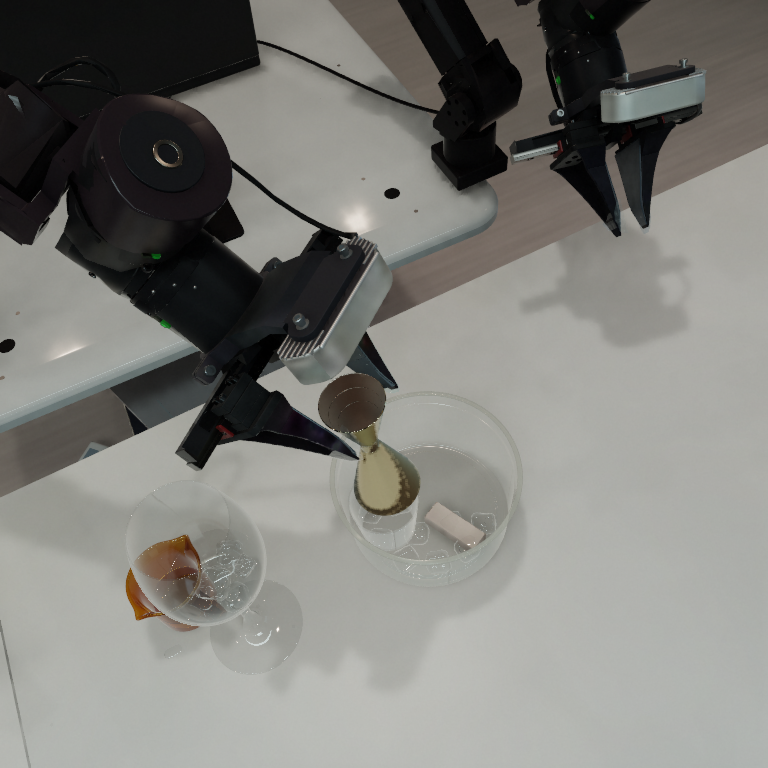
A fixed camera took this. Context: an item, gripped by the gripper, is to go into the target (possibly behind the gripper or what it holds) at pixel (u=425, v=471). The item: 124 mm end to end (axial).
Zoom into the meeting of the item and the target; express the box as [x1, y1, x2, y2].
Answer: [130, 270, 590, 730]
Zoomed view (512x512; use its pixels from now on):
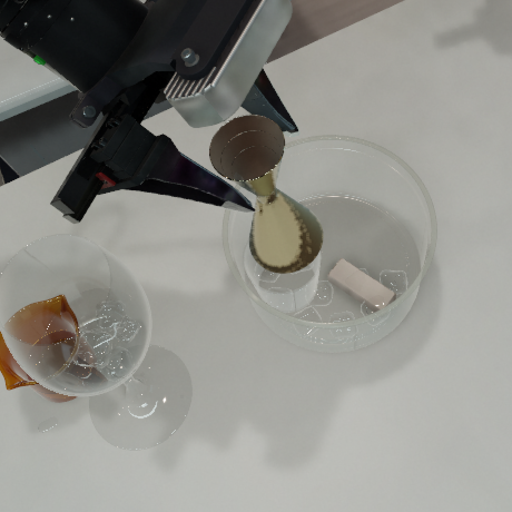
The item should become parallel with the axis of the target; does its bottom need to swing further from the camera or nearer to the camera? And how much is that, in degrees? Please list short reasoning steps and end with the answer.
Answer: If it were straight, the item would be seen about 27° from end-on
It's seen about 27° from end-on
Its top leans 27 - 27 = 0°
Answer: 0°
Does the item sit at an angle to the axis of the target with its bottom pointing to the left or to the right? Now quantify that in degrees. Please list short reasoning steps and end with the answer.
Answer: Bottom at (286, 238)
50 mm back along its center line: (272, 205)
If it were straight, that would be at (279, 203)
The difference has a component of 7.7 px to the left
At about 1.56 px/mm, that's 7.7 / 1.56 = 4.9 mm
Its top leans asin(4.9 / 50) = 6° that way, so its bottom points to the right
Answer: 6° right
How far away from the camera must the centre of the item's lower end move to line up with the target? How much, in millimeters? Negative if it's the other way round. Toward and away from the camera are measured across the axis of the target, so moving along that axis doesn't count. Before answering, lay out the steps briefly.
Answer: Bottom at (286, 238), target at (328, 223)
Gap along the axis ≈ 10.8 mm
Pushed straight in, it lands at (287, 244)
Its miss has a component of 15.4 px nearer to the camera
Scale that way ≈ 1.27 px/mm
Offset = 15.4 / 1.27 = 12.1 mm
Answer: +12.1
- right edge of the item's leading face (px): (323, 231)
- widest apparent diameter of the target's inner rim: 204 px
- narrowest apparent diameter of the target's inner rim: 182 px
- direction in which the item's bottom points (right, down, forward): [0.18, 0.53, 0.83]
